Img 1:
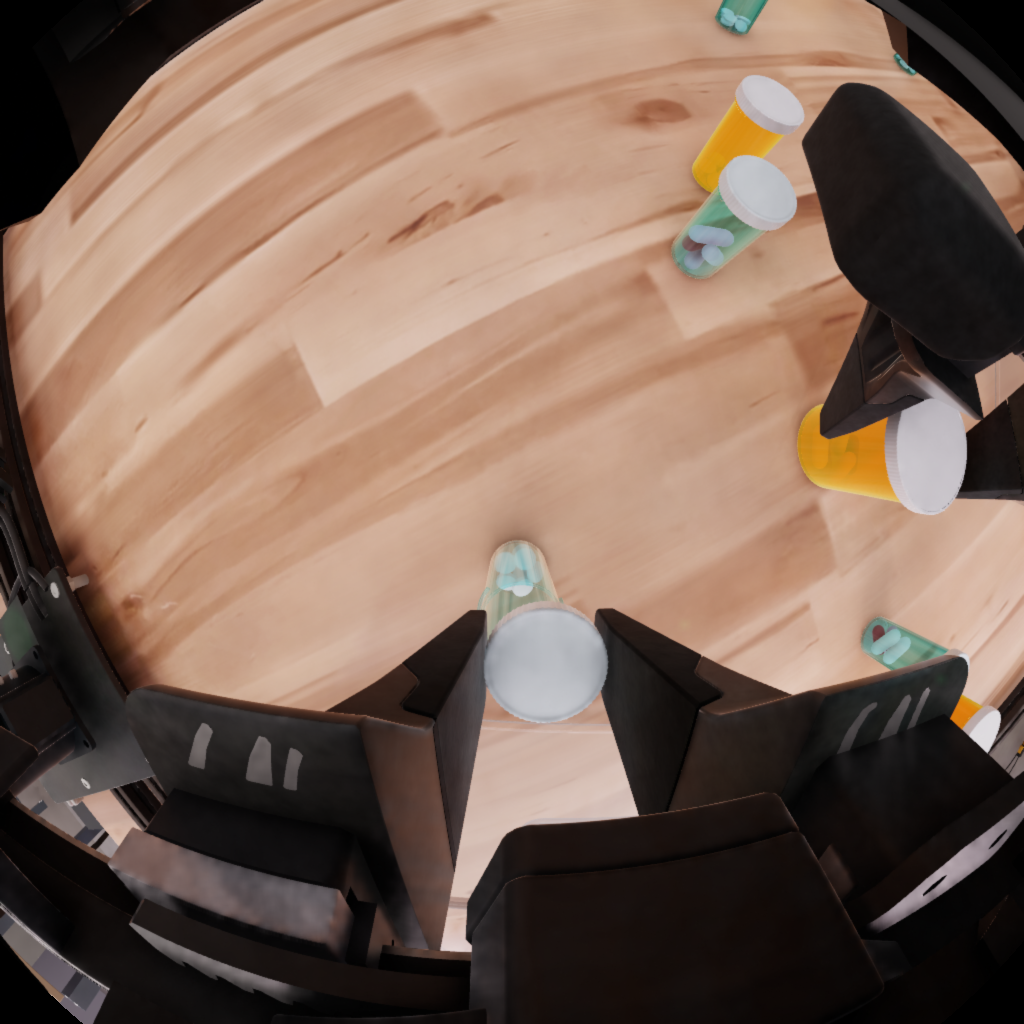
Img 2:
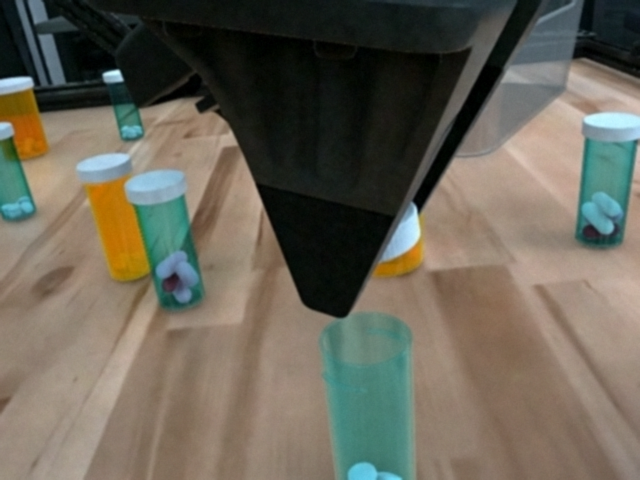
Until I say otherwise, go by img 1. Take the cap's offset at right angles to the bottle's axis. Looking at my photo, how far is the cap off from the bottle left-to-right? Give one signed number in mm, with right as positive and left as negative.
+5 mm
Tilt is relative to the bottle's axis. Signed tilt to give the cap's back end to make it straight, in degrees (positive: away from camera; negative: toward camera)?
+6.4°
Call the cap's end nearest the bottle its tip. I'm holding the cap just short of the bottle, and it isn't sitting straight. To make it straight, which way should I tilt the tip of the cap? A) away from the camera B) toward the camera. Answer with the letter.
B
